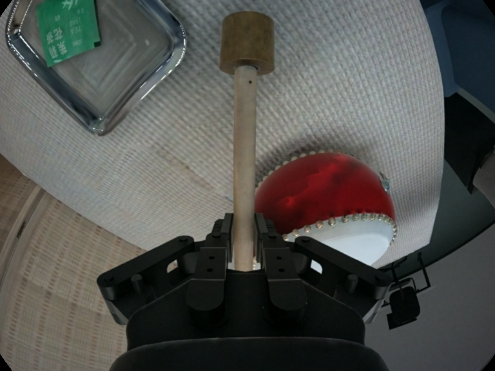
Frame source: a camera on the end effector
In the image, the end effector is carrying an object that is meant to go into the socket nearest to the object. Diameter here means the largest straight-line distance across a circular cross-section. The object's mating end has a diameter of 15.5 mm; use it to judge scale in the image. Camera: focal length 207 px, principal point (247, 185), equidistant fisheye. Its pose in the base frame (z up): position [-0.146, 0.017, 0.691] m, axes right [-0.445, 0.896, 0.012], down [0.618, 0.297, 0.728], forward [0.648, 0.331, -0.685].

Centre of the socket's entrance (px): (246, 68)
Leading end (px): (245, 67)
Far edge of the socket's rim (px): (246, 72)
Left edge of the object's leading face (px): (235, 67)
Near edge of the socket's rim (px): (246, 64)
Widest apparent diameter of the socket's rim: 23 px
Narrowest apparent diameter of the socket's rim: 7 px
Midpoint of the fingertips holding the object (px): (243, 228)
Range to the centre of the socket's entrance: 16.2 cm
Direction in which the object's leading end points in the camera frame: [0.01, -0.97, -0.23]
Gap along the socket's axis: 2.2 mm
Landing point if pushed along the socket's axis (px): (245, 65)

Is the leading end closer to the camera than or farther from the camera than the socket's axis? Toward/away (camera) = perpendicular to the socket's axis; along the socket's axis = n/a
Closer

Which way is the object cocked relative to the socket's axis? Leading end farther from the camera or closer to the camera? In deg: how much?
0 degrees

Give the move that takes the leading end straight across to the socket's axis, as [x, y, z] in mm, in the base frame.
[3.7, 2.7, -6.9]

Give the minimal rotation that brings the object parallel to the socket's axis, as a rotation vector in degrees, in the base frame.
[0, 0, 0]

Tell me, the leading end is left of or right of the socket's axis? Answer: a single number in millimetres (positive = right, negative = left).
-0.7

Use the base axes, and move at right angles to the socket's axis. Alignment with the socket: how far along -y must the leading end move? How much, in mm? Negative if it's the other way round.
-2.7
